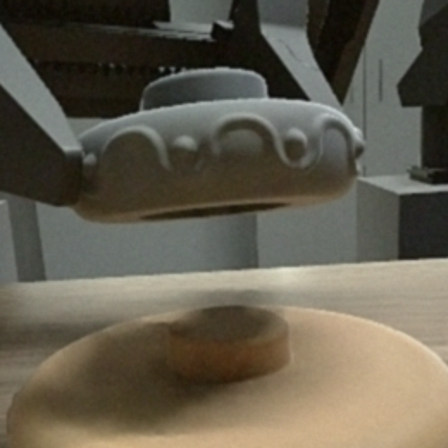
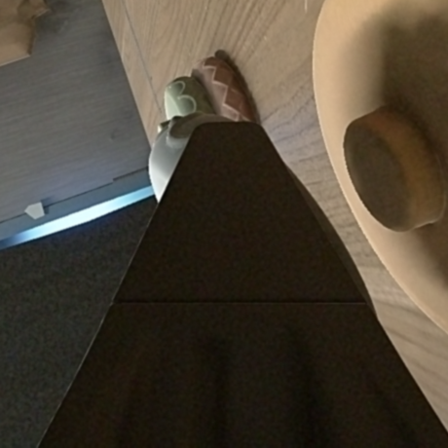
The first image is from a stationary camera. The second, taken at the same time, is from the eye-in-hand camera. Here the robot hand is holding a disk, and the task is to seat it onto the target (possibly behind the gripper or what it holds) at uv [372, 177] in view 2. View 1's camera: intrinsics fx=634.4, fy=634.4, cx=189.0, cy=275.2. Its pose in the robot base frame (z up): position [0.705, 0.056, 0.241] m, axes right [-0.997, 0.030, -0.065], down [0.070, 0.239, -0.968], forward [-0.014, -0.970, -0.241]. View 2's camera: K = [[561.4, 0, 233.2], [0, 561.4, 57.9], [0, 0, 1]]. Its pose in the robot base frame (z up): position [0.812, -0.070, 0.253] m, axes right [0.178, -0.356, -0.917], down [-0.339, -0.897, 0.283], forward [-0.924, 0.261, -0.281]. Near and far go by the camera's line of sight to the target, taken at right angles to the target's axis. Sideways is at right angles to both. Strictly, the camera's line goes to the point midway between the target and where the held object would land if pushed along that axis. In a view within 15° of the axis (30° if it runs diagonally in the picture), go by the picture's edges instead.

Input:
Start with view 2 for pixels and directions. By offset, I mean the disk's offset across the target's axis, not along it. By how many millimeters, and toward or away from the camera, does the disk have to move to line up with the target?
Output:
1 mm away from the camera.

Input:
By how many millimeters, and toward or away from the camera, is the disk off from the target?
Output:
1 mm toward the camera.

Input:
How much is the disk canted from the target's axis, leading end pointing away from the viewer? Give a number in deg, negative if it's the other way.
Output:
1

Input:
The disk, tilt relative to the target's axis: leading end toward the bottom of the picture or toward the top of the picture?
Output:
Up
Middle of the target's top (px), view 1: (227, 320)
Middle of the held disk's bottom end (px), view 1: (214, 211)
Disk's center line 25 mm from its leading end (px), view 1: (203, 91)
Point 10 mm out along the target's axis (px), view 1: (224, 275)
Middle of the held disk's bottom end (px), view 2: (287, 233)
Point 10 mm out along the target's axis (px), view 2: (332, 193)
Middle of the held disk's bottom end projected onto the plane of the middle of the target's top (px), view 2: (382, 193)
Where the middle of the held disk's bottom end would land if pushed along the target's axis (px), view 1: (220, 315)
